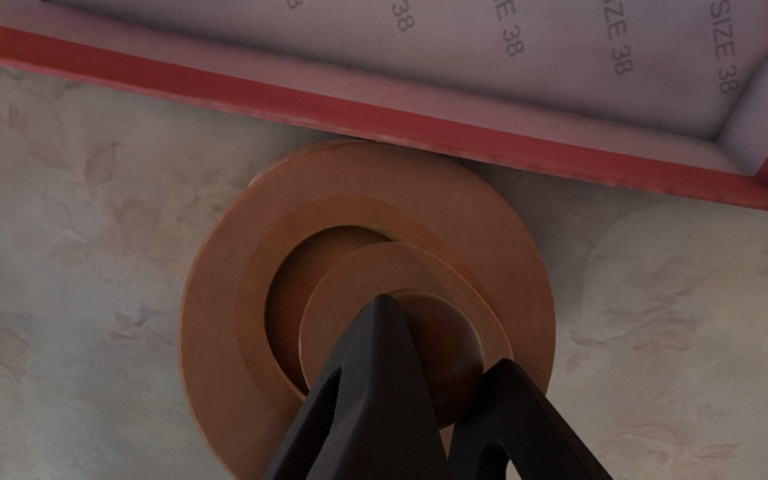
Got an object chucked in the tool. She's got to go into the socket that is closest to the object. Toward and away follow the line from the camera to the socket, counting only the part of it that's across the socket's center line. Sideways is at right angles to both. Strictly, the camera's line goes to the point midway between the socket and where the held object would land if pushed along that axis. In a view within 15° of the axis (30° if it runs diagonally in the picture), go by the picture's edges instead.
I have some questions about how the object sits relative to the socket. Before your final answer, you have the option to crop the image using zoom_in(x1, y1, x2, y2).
zoom_in(140, 10, 580, 450)
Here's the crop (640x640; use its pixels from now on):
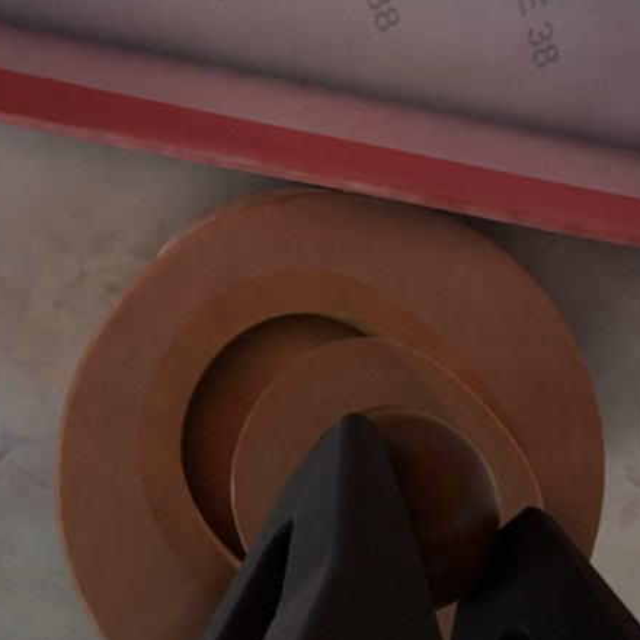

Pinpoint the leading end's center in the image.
(399, 500)

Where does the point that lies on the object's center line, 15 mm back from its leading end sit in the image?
(444, 526)

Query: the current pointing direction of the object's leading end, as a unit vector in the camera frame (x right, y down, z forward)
[-0.31, -0.01, 0.95]

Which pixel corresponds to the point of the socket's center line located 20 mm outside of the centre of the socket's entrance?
(386, 484)

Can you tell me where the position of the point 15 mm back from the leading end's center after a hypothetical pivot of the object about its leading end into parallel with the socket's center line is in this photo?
(433, 518)

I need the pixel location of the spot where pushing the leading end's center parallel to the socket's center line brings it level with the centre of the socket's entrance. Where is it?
(385, 493)

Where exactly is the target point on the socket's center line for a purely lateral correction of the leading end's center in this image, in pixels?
(363, 473)

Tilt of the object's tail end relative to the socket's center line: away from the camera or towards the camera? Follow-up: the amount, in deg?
Away, 7°

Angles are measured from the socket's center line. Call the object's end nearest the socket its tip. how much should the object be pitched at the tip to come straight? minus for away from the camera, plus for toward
-7°

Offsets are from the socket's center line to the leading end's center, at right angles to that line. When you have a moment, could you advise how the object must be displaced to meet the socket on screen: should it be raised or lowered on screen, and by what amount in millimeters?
Raised, 1.2 mm

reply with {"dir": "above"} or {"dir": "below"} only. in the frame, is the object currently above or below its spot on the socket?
{"dir": "below"}

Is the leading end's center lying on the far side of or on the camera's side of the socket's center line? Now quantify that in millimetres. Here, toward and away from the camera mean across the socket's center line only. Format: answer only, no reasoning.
Far side, 6.4 mm

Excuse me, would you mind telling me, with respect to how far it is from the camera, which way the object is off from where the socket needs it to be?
Too far from the camera
